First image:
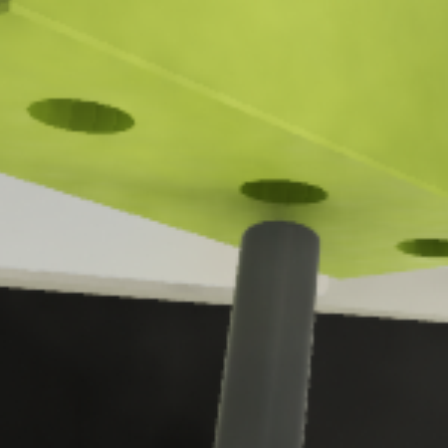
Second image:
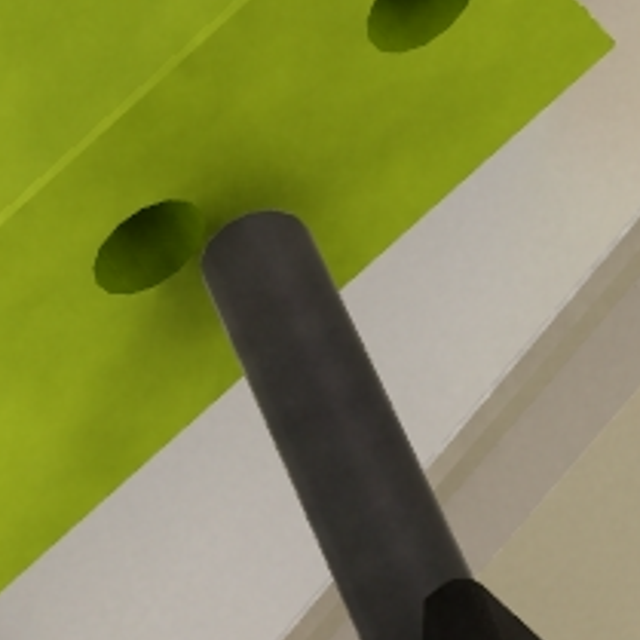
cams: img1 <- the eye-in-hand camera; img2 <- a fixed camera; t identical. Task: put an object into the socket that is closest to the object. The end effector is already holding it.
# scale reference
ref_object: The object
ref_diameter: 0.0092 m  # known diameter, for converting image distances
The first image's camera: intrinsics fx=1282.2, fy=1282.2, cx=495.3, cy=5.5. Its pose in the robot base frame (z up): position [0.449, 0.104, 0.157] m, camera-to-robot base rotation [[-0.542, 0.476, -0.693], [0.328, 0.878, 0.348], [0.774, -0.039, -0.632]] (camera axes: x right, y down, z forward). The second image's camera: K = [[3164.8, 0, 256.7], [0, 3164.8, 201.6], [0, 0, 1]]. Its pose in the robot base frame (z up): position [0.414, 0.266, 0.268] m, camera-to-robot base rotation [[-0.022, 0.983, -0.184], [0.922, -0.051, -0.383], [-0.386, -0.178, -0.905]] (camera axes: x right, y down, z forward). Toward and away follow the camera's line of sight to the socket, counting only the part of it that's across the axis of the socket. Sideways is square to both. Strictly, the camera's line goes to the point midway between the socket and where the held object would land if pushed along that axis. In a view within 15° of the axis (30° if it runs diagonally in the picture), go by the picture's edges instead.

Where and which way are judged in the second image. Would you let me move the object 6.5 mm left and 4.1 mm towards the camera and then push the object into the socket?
Not yet. Tilt the object's rear end 10° right and 6° away from the camera, pivoting on its leading end. Then make that move, and slide it straight in.
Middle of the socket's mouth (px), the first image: [283, 192]
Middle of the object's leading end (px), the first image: [281, 234]
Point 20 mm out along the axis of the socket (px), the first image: [264, 378]
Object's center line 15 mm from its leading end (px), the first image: [268, 361]
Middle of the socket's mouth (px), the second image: [149, 247]
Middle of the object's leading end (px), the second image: [252, 246]
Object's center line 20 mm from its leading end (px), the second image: [338, 436]
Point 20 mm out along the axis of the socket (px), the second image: [279, 427]
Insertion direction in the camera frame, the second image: [-0.50, -0.66, 0.57]
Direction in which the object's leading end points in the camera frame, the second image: [-0.32, -0.69, 0.65]
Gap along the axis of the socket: 2.9 mm
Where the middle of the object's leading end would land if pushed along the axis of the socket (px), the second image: [234, 222]
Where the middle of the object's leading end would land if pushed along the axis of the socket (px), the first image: [284, 210]
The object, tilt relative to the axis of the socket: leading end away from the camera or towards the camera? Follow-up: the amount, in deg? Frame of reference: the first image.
12° away
